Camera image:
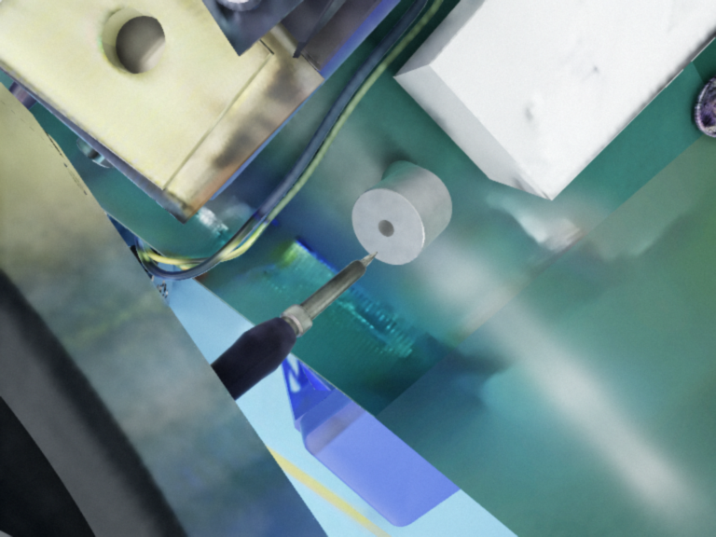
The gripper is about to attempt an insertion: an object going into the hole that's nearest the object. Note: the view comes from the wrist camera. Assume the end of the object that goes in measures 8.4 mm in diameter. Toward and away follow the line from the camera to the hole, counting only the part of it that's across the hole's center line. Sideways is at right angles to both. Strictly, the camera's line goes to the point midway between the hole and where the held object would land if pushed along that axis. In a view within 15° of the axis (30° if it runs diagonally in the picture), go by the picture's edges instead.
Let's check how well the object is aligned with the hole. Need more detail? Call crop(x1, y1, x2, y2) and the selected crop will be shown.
crop(330, 190, 430, 290)
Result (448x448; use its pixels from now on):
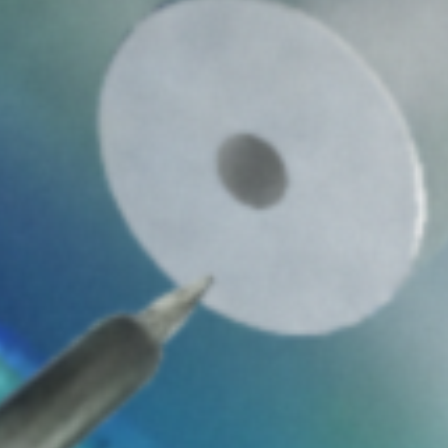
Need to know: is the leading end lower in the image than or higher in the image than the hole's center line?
lower
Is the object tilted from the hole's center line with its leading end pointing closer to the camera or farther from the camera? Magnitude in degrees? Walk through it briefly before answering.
If it were straight, the object would be seen about 43° from end-on
It's seen about 45° from end-on
Its back end leans 45 - 43 = 2° farther from the camera, so its leading end points closer to the camera
Answer: closer, 2 deg
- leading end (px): (210, 278)
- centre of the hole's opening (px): (251, 171)
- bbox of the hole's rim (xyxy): [216, 132, 287, 209]
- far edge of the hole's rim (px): (227, 192)
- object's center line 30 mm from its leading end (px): (53, 410)
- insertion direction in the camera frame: [0.55, -0.47, 0.69]
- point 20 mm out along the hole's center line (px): (163, 243)
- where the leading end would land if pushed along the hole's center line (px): (297, 202)
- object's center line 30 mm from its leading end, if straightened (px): (59, 408)
